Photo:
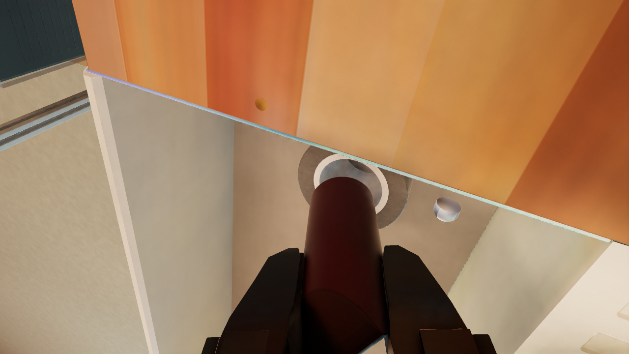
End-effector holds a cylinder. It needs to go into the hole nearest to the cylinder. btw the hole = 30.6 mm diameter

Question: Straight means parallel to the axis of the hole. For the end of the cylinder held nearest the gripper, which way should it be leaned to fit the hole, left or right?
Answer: left
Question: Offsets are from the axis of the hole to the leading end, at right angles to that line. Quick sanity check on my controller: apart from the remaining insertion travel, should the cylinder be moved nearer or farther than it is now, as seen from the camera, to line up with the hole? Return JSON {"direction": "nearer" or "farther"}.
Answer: {"direction": "farther"}
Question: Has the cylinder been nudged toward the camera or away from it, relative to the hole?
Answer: Toward it
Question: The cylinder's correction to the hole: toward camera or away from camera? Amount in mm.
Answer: Away from camera, 4.4 mm.
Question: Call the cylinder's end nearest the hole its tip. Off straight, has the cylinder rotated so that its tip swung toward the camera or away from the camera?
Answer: Away from the camera
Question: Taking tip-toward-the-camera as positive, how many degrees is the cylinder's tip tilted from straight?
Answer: -12.3 degrees
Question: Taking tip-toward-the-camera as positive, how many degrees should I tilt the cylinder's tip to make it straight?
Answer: 12.3 degrees
